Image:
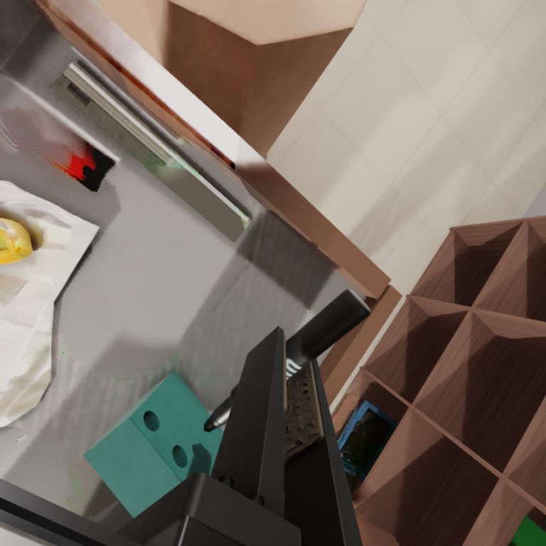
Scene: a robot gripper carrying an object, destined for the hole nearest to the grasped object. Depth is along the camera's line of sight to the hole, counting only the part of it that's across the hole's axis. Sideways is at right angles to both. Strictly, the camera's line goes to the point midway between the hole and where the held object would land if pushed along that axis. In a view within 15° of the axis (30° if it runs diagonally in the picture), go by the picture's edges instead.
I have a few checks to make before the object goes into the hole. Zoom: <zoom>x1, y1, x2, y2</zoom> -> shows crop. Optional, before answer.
<zoom>160, 390, 260, 490</zoom>
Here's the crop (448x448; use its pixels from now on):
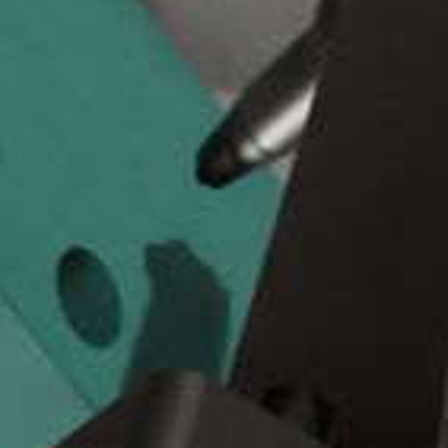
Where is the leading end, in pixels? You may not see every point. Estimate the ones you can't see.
[199, 177]
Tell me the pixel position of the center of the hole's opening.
[89, 296]
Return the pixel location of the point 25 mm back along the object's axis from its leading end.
[311, 83]
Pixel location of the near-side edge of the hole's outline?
[65, 318]
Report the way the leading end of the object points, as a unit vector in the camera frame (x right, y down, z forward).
[-0.67, 0.69, 0.28]
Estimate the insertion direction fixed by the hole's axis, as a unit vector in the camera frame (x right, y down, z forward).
[-0.77, 0.62, -0.15]
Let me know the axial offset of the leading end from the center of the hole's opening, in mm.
15 mm
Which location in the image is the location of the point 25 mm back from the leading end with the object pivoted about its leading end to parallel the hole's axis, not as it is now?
[343, 49]
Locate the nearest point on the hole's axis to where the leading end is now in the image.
[186, 210]
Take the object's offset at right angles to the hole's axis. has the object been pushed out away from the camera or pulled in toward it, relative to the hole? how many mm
pushed out away from the camera, 8 mm
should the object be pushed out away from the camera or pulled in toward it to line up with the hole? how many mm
pulled in toward the camera, 8 mm
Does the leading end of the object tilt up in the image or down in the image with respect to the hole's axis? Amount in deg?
up, 1.2°
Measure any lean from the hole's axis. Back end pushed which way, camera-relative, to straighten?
Away from the camera.
